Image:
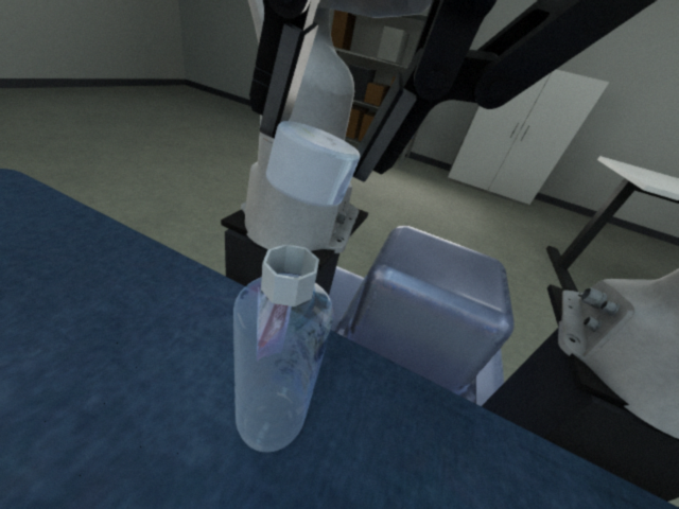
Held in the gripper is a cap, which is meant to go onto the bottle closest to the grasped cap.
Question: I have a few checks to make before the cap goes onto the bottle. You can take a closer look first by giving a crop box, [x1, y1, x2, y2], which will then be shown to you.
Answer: [170, 150, 420, 400]
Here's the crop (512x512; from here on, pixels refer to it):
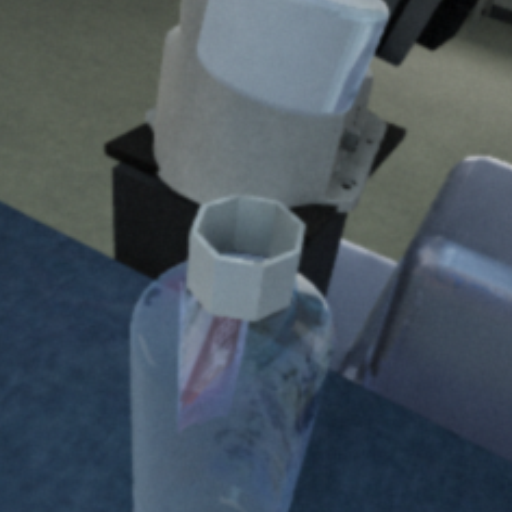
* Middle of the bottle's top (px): (249, 227)
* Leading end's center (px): (276, 79)
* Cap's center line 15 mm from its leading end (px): (299, 8)
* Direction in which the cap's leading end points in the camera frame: [-0.36, 0.79, 0.50]
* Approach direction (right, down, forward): [-0.21, 0.79, 0.57]
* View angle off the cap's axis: 70°
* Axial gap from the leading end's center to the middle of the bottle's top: 36.9 mm
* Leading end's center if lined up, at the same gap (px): (269, 83)
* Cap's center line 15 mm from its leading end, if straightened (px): (286, 6)
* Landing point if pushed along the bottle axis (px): (254, 221)
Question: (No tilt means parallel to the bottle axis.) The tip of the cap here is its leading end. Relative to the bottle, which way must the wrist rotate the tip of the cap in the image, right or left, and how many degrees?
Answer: Right, 9 degrees
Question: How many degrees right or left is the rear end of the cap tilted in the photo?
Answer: 9° right.
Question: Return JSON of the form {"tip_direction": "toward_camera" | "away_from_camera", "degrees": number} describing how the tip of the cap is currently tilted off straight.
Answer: {"tip_direction": "toward_camera", "degrees": 3}
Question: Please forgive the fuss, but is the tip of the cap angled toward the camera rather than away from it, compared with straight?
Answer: Yes
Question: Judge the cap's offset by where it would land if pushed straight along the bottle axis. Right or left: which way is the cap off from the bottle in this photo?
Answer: It's off to the right.
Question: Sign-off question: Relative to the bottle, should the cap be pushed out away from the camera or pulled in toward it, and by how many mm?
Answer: In toward the camera, 2.6 mm
